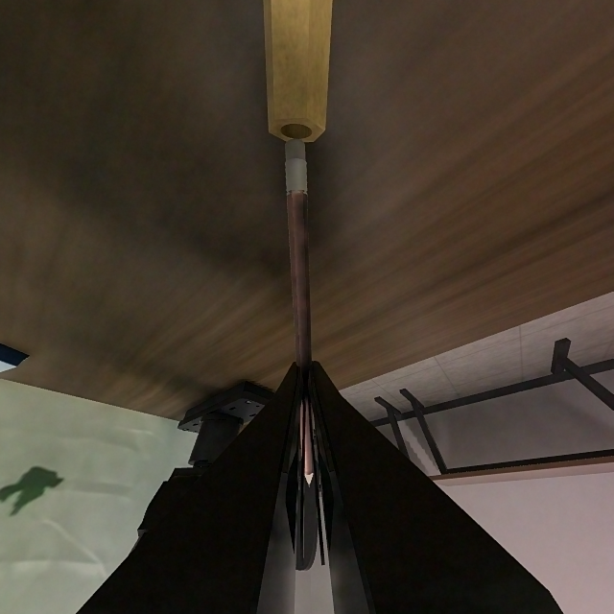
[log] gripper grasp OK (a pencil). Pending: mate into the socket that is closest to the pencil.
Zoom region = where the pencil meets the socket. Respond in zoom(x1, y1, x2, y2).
zoom(200, 80, 360, 240)
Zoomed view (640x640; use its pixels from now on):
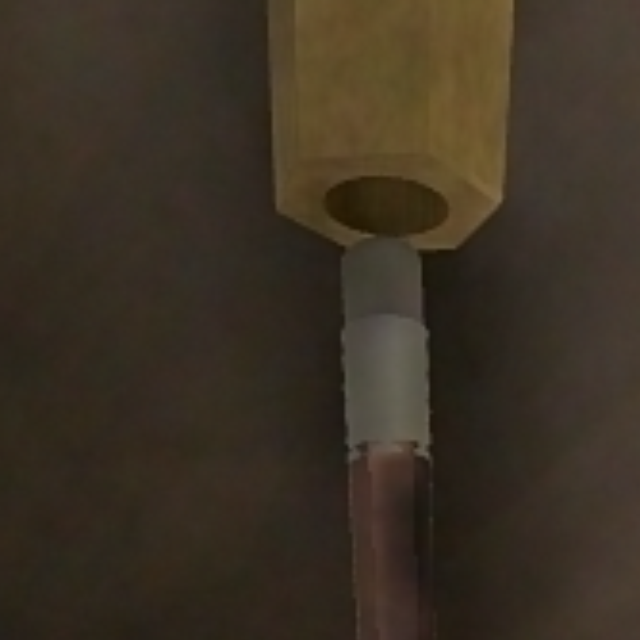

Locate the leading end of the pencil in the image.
(381, 251)

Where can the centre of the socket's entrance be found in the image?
(386, 208)

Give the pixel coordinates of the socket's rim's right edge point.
(449, 212)

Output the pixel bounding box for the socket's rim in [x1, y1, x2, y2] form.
[323, 175, 450, 236]

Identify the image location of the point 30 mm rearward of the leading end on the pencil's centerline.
(396, 624)

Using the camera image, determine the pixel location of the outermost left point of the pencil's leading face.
(340, 251)

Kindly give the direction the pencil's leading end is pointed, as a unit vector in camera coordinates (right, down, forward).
[-0.03, -0.95, -0.31]

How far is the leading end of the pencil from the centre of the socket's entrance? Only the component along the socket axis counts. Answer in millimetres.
4.0 mm

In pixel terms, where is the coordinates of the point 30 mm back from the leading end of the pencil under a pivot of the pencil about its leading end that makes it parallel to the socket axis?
(379, 625)

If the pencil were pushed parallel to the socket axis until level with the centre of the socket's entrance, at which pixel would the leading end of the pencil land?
(381, 191)

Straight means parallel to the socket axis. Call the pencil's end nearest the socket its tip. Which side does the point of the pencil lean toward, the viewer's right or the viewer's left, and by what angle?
The viewer's left, 3°

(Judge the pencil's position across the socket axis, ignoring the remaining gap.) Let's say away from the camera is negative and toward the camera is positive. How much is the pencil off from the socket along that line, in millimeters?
+3.0 mm

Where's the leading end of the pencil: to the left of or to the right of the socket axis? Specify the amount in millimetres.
left, 0.5 mm

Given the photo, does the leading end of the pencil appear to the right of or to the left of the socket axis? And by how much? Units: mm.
left, 0.5 mm

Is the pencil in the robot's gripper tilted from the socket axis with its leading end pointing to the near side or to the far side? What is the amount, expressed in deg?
far side, 5 deg

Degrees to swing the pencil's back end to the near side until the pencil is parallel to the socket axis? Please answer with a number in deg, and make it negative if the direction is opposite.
-5
